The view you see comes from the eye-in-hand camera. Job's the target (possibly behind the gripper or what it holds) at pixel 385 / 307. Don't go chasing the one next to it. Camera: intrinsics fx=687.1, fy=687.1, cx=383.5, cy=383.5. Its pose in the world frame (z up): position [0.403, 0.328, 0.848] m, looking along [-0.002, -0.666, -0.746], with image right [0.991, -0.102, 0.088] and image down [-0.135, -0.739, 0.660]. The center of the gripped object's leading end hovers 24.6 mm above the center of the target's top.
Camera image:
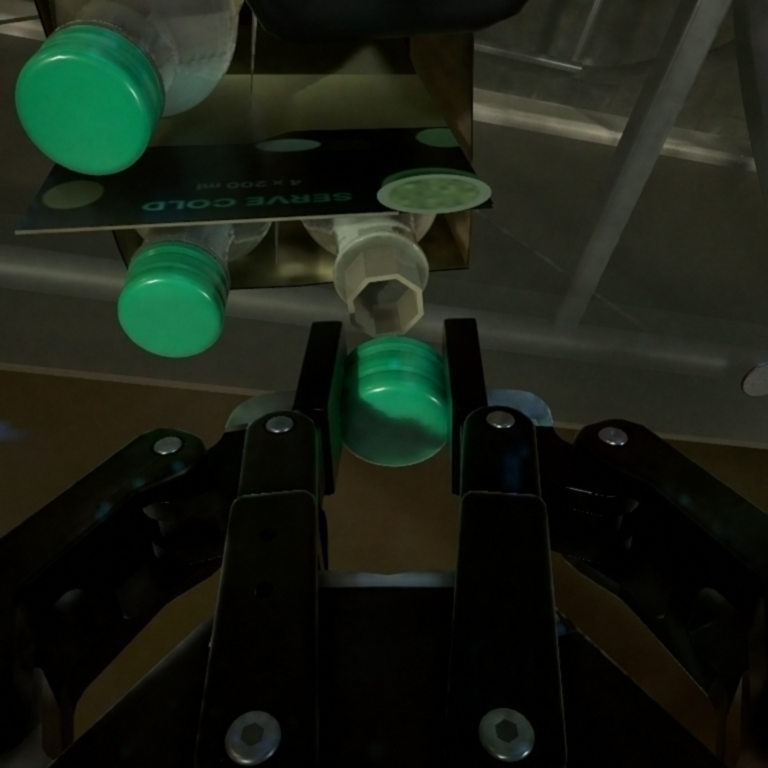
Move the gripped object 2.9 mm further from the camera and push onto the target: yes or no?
No. That move goes the wrong way. Tilt the gripped object's back end 6 degrees to the right, pivoting on its leading end. Move the gripped object 2.9 mm nearer to the camera. Then slide it straight on.
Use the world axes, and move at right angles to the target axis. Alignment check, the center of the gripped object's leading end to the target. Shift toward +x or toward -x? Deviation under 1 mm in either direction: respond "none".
none
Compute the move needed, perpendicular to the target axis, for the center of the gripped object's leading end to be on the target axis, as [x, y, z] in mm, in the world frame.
[0.6, 2.9, 0.0]
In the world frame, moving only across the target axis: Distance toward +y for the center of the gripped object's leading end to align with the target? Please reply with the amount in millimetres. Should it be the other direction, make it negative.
2.9
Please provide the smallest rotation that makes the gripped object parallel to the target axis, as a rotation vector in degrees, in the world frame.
[1, 6, 0]
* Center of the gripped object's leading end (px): [394, 379]
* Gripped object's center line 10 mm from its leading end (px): [393, 408]
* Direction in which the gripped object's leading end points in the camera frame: [0.01, -0.66, 0.75]
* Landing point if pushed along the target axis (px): [384, 316]
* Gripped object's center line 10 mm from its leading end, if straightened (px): [398, 408]
